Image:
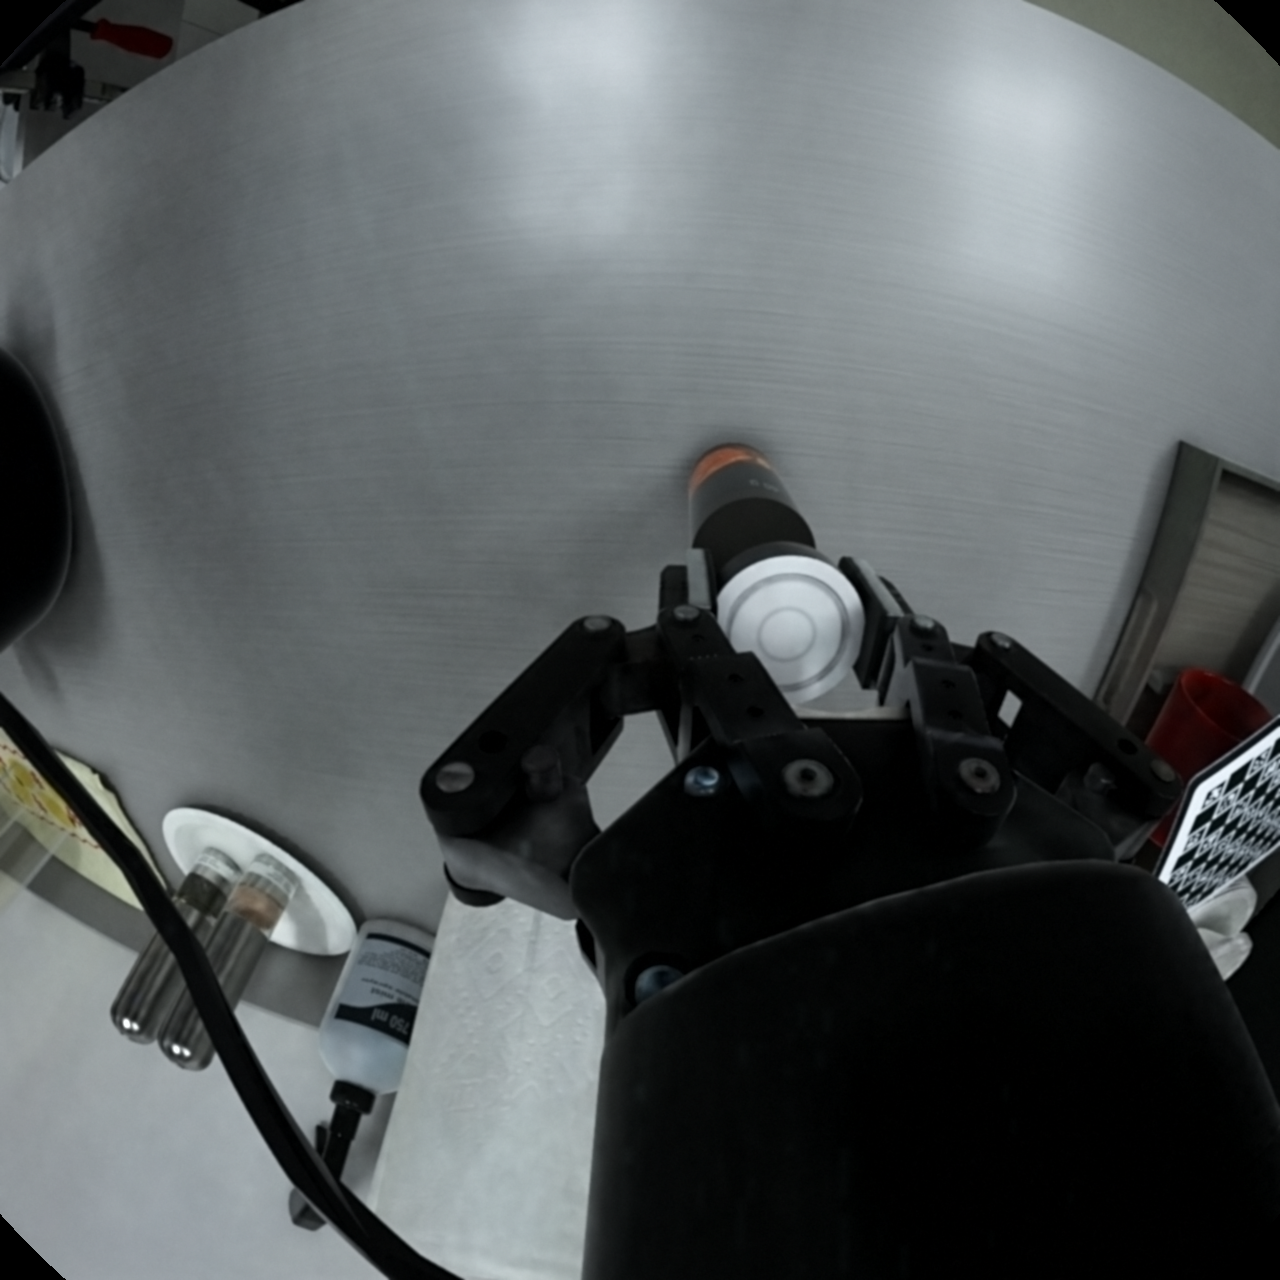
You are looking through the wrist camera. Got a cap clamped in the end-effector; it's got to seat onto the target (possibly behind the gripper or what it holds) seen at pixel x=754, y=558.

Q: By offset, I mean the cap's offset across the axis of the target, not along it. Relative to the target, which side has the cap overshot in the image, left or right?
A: Right
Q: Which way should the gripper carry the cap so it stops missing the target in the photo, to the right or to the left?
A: It should carry it to the left.
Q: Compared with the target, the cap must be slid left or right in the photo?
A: Left
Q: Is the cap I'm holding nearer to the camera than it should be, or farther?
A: It's farther than it should be.
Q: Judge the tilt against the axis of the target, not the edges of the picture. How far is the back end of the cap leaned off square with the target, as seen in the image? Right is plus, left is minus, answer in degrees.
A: 3°
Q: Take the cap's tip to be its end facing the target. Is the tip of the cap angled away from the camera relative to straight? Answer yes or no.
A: yes
